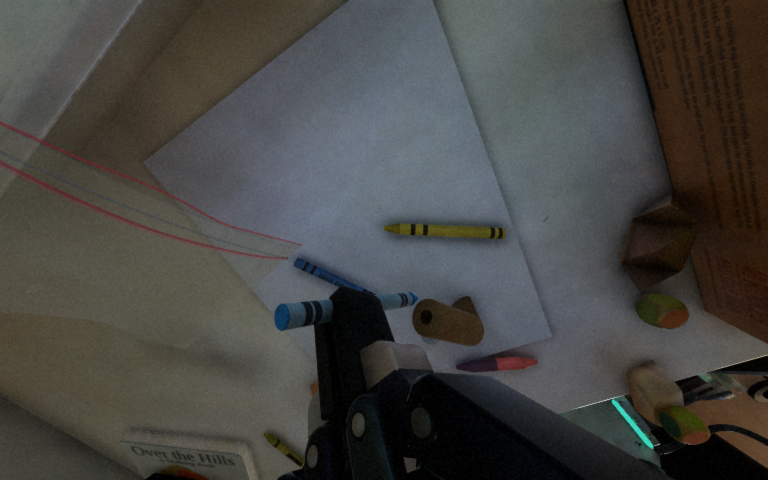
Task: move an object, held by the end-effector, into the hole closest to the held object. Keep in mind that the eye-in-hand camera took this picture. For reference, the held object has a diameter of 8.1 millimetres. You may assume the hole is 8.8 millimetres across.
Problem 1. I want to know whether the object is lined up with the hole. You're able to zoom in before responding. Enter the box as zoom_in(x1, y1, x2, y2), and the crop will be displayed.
zoom_in(350, 250, 450, 350)
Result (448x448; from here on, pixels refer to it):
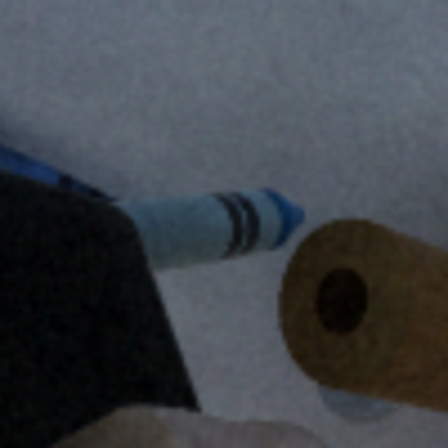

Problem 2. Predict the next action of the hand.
Tilt the object's back end 12.9 degrees up in the image and 16.4 degrees away from the camera, pivoting on its leading end. Shift the object 0.0090 m down in the image and 0.0073 m towards the camera. Then slide it straight in.

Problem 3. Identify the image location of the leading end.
[297, 215]

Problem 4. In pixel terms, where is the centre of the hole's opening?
[341, 300]

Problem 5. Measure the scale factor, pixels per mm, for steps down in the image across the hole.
7.7

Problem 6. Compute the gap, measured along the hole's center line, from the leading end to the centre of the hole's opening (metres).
0.0048 m

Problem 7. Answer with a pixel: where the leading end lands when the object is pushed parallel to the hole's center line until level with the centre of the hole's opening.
[318, 222]

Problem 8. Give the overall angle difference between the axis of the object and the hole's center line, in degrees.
20.7 degrees
